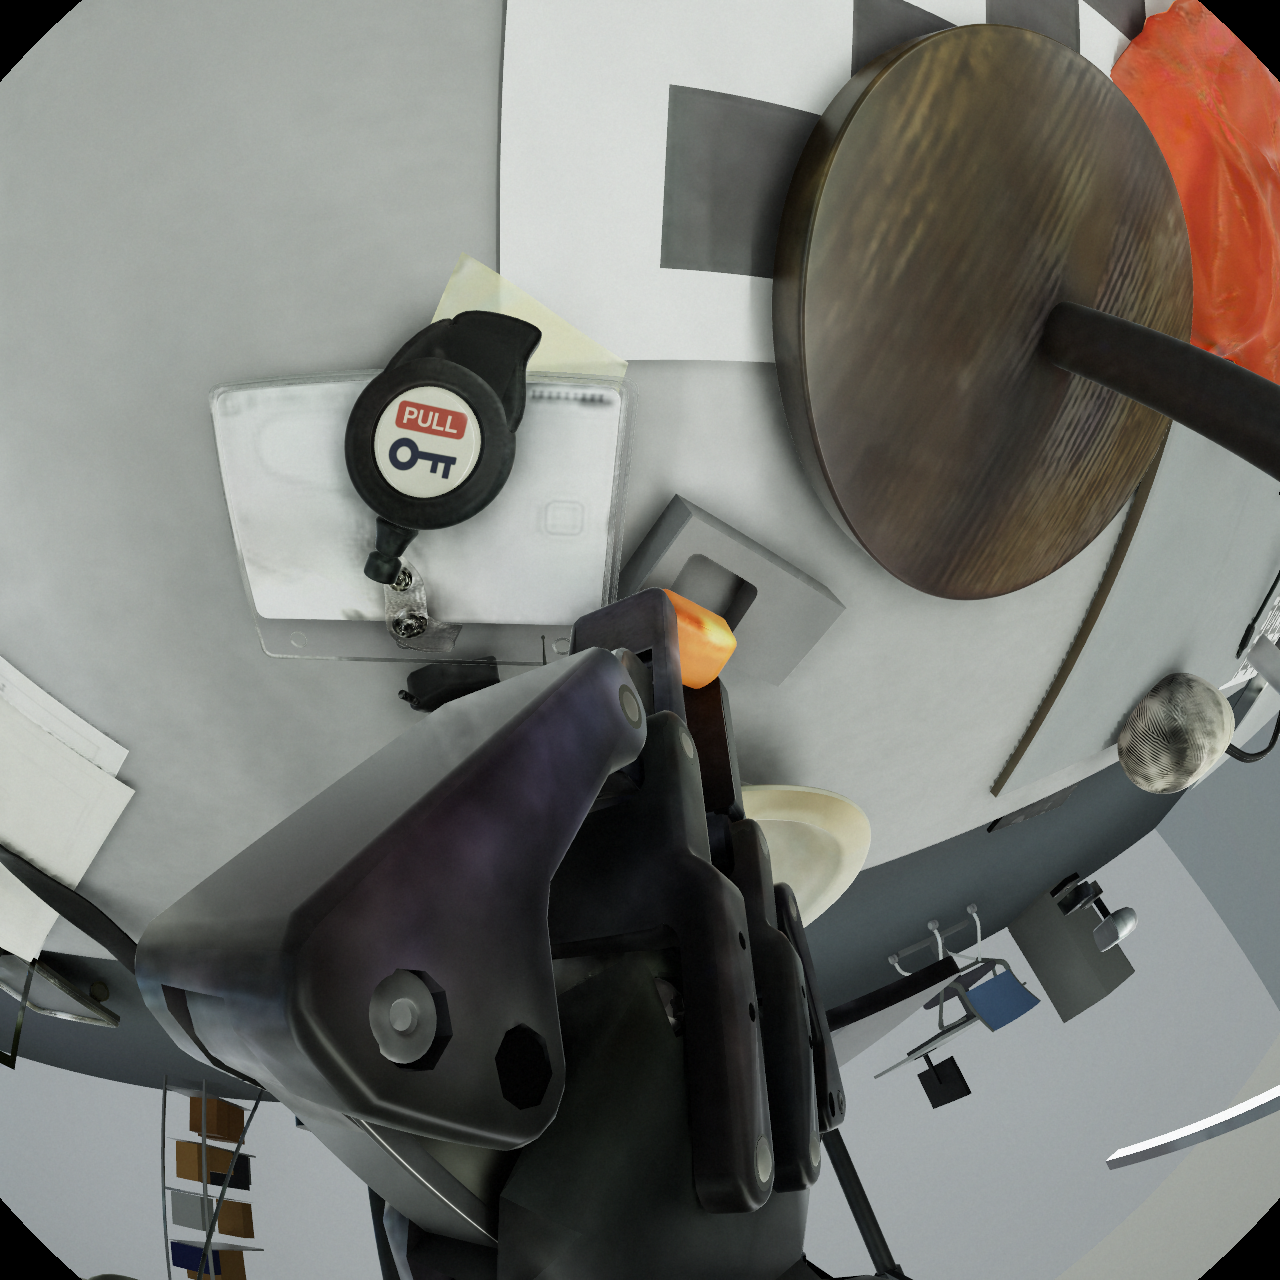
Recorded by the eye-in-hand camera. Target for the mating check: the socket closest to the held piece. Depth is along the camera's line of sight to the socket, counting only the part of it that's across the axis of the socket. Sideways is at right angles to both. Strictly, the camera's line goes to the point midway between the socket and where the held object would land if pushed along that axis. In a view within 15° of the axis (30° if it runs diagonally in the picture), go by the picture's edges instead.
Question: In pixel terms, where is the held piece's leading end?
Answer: (676,625)

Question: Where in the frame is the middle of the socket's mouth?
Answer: (710,599)

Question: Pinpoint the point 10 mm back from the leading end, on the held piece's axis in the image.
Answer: (690,651)

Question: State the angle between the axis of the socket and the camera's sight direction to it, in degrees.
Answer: 40

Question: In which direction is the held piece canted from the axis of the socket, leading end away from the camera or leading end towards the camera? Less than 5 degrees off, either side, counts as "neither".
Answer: neither

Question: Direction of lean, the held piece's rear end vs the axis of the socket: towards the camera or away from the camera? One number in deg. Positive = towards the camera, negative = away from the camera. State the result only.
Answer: 0

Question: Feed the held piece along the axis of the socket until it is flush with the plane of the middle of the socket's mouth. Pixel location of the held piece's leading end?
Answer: (670,614)
